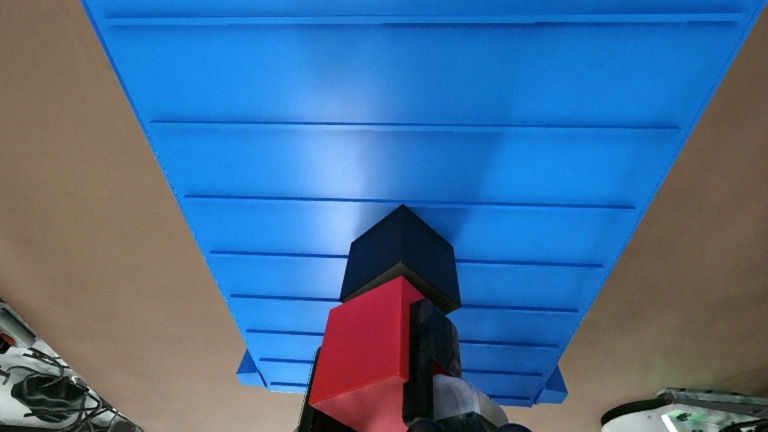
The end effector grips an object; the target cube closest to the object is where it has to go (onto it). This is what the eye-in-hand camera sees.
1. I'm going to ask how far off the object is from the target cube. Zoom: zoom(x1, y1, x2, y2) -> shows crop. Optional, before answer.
zoom(210, 172, 470, 432)
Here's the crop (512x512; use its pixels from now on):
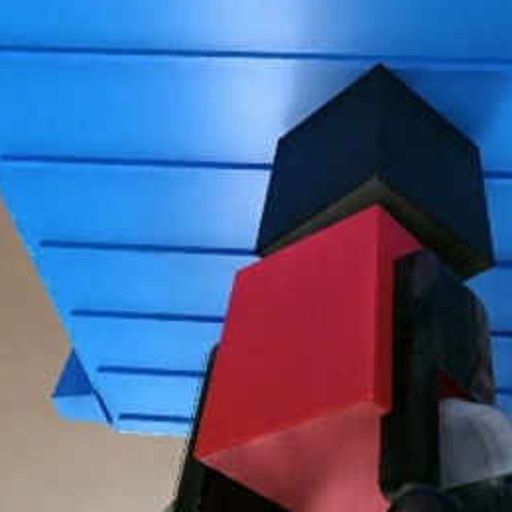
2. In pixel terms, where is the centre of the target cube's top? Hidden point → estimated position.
(373, 260)
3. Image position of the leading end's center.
(359, 286)
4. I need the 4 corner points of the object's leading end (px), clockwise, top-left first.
(234, 270), (377, 201), (482, 302), (344, 353)
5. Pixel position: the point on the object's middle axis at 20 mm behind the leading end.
(354, 383)
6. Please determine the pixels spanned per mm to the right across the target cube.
4.9
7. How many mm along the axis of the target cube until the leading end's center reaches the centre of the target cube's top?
5.1 mm
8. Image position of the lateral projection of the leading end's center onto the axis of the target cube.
(372, 282)
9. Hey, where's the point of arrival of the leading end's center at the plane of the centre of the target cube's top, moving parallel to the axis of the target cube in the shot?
(360, 265)
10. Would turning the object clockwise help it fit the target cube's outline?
No.
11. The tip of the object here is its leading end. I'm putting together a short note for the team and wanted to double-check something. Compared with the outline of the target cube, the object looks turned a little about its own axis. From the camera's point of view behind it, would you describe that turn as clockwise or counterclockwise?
Clockwise
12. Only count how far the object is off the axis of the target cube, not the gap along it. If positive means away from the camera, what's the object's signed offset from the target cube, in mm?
+1.6 mm
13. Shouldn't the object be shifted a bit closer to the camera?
Yes
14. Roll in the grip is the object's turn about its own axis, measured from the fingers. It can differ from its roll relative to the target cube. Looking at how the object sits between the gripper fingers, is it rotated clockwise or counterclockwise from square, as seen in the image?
Clockwise
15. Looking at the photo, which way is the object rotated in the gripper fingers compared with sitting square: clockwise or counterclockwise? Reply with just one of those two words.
clockwise
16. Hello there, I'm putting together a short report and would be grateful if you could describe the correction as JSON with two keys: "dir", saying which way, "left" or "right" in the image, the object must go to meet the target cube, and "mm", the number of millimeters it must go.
{"dir": "right", "mm": 2.6}
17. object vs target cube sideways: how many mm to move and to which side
2.6 mm, right
